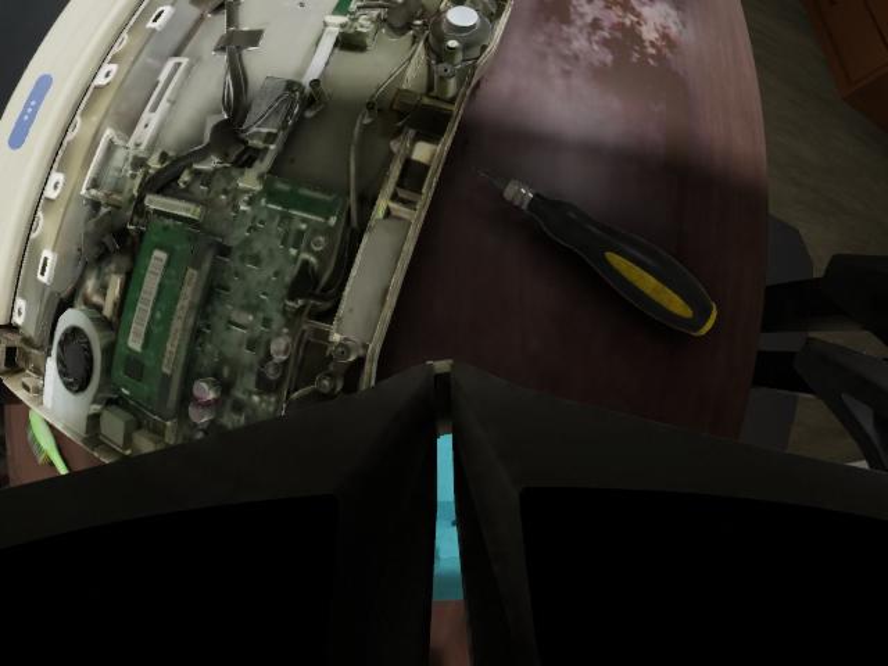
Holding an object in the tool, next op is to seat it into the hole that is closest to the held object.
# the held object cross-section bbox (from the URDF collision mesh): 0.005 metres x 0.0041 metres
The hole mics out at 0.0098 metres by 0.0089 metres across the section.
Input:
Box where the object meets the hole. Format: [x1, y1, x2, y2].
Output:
[330, 320, 610, 600]
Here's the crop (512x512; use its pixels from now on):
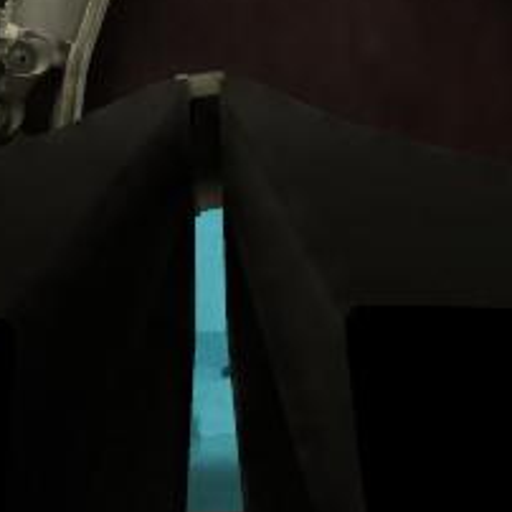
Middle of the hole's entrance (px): [217, 355]
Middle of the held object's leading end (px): [207, 202]
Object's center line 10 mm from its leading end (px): [205, 139]
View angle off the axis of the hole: 32 deg
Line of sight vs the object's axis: 42 deg
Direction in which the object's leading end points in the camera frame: [0.02, 0.83, 0.56]
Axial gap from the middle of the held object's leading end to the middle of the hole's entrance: 31.1 mm
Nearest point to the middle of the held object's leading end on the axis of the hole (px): [208, 211]
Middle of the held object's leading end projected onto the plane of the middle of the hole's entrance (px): [217, 347]
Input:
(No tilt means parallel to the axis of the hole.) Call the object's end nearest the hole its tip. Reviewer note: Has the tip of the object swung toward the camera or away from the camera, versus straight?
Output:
The tip has swung 2° away from the camera.
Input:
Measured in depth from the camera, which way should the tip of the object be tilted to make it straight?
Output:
Toward the camera
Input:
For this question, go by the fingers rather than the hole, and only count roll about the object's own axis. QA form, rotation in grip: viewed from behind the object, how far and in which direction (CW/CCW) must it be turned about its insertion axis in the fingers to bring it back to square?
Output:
12° CW
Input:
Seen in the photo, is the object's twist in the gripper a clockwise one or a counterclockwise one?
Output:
It's a counterclockwise twist.
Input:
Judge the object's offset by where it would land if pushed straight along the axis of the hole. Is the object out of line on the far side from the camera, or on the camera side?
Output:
On the far side from the camera, 1.5 mm.
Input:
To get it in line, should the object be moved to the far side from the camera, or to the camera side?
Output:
To the camera side, 1.5 mm.
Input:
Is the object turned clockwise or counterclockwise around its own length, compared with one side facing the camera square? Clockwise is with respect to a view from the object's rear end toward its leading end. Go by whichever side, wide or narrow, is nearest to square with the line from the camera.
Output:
Counterclockwise
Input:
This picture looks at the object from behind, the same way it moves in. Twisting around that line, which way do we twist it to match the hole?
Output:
Clockwise.
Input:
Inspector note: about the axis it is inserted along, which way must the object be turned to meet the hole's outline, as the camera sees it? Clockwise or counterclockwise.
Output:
clockwise
